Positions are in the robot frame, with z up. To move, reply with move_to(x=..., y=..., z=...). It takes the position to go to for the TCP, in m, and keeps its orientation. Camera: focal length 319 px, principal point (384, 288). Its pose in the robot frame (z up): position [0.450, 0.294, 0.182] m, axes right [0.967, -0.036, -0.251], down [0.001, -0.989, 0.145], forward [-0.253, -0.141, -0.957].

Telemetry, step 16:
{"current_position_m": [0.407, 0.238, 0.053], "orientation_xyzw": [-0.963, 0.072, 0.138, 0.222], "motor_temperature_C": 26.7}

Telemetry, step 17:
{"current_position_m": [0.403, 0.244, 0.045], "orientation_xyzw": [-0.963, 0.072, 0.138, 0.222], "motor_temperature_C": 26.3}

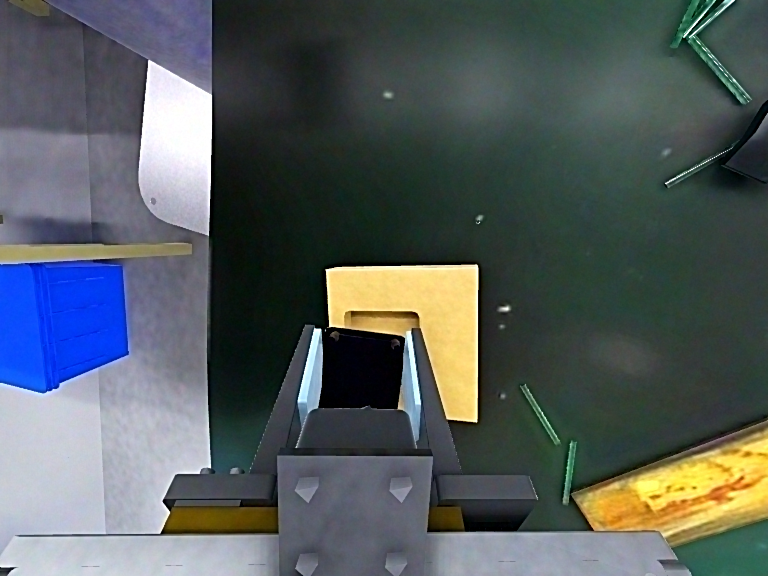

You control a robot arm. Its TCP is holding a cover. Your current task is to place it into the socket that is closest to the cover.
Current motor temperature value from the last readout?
26.3 C

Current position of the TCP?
[0.403, 0.244, 0.045]
